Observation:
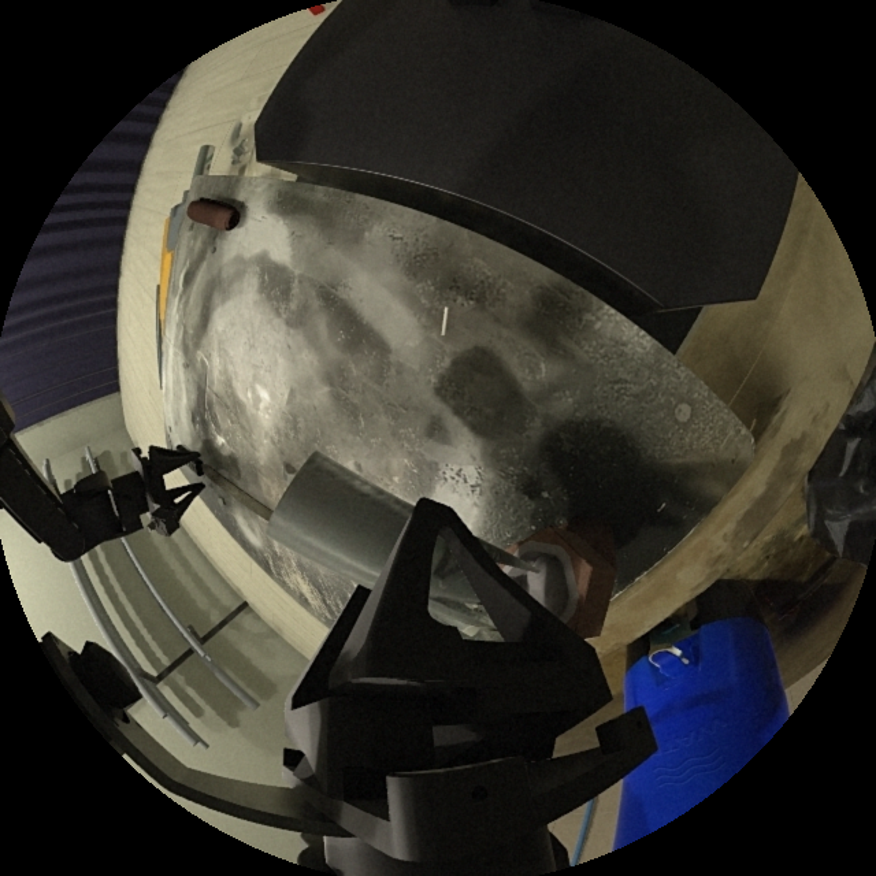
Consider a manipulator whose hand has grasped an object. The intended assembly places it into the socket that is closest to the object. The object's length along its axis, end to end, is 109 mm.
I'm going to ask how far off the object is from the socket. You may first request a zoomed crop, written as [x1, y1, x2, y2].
[140, 366, 650, 876]
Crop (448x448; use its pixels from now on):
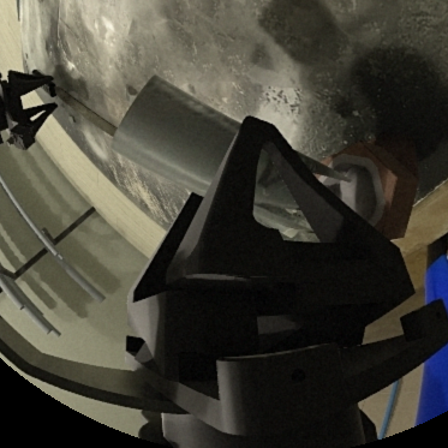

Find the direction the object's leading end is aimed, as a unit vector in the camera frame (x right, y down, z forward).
[0.84, 0.50, 0.21]

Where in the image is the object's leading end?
[330, 204]

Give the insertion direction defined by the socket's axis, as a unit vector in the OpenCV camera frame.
[0.82, 0.37, 0.43]

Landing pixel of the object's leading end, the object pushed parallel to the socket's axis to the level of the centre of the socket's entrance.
[344, 205]

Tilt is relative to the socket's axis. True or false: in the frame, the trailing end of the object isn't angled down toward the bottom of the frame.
True

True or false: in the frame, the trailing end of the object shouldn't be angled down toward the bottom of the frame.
False

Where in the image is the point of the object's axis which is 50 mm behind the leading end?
[248, 172]

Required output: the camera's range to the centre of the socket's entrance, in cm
16.0 cm

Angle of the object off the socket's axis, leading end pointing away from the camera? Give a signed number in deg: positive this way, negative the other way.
-8.5

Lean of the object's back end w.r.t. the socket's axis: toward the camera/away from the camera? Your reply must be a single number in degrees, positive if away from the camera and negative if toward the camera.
8.5

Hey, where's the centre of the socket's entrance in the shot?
[345, 198]
